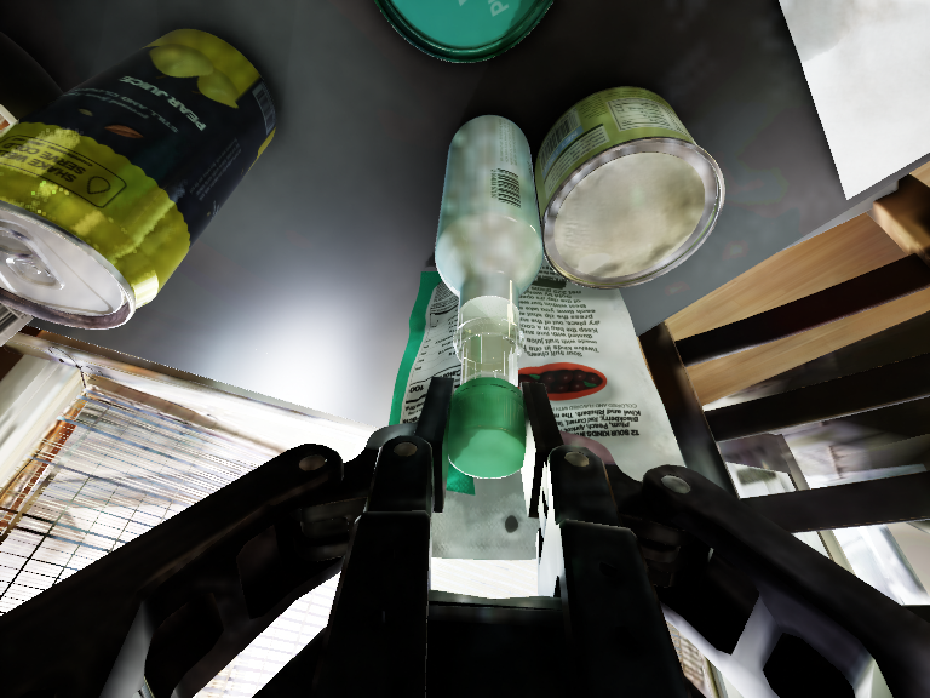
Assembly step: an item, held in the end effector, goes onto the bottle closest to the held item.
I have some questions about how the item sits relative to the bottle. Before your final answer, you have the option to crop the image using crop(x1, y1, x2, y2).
crop(420, 340, 570, 490)
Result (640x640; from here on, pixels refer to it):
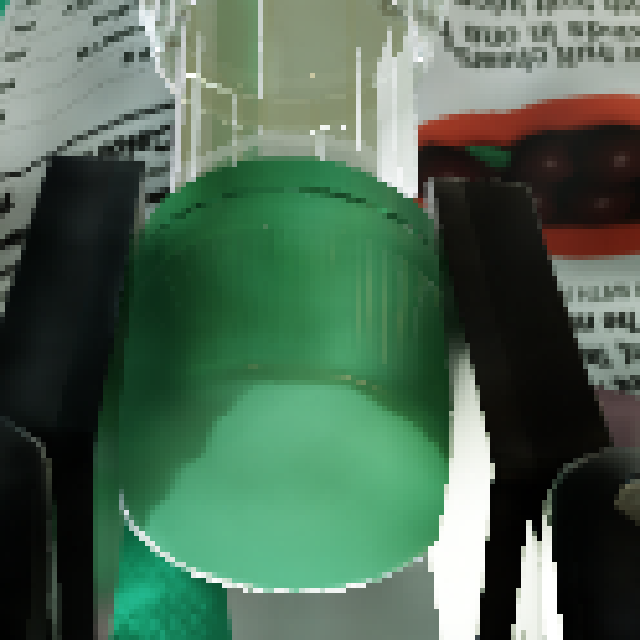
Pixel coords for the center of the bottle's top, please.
[291, 201]
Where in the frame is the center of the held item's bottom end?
[290, 277]
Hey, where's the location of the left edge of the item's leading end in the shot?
[131, 273]
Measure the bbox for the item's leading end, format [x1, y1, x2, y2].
[131, 155, 452, 386]
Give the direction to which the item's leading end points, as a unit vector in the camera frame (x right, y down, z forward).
[0.07, -0.60, 0.80]
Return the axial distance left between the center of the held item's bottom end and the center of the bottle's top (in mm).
8 mm
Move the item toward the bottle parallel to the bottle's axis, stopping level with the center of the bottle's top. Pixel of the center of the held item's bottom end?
[290, 190]
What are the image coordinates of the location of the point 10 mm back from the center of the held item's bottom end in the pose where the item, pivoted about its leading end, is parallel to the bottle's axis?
[290, 400]
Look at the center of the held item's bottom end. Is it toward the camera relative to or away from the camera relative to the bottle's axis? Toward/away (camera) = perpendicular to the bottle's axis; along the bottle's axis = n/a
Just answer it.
toward
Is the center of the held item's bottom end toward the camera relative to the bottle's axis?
yes
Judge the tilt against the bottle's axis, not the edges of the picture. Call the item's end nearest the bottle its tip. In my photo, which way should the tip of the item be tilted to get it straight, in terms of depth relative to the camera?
Toward the camera
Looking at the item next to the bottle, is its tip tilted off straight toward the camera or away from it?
Its tip is tilted off away from the camera.
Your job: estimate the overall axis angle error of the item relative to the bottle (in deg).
16°
